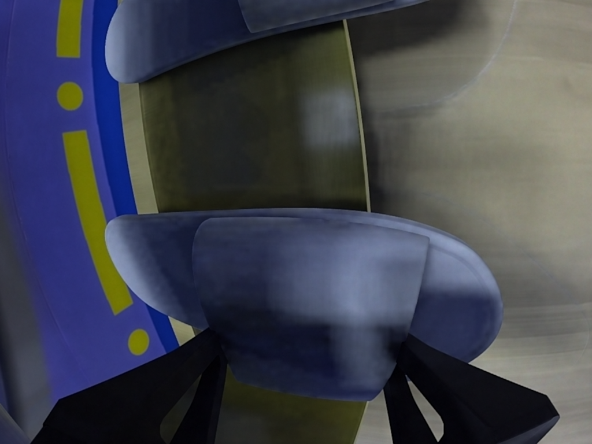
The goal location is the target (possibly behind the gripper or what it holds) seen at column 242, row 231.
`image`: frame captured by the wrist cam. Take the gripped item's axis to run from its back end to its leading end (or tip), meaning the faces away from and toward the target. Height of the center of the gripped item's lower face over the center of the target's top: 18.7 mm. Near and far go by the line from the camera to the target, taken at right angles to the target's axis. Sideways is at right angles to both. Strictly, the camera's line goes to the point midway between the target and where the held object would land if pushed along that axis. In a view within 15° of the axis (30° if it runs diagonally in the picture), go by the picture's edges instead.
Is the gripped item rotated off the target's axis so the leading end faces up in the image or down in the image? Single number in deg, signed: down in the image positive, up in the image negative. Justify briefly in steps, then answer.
Leading end at [247, 287]
30 mm back along its center line: [218, 323]
If it were straight, that would be at [216, 315]
The difference has a component of 8.5 px down in the image
At about 1.99 px/mm, that's 8.5 / 1.99 = 4.3 mm
Its back end leans asin(4.3 / 30) = 8° that way, so its leading end points up in the image
So: -8
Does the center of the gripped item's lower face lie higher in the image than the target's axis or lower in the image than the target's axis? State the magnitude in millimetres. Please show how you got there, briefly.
Leading end at [247, 287], target at [242, 231]
Gap along the axis ≈ 18.7 mm
Pushed straight on, it lands at [262, 273]
Its miss has a component of 45.7 px down in the image
Scale that way ≈ 1.63 px/mm
Offset = 45.7 / 1.63 = 28.0 mm
So: Lower, 28.0 mm
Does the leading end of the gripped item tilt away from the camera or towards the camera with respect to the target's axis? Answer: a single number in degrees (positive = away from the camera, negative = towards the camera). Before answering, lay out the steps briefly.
If it were straight, the gripped item would be seen about 45° from end-on
It's seen about 53° from end-on
Its back end leans 53 - 45 = 8° away from the camera, so its leading end points towards the camera
So: -8
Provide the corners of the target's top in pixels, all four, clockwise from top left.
[138, 86], [341, 11], [371, 386], [200, 349]
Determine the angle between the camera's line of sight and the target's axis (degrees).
39°
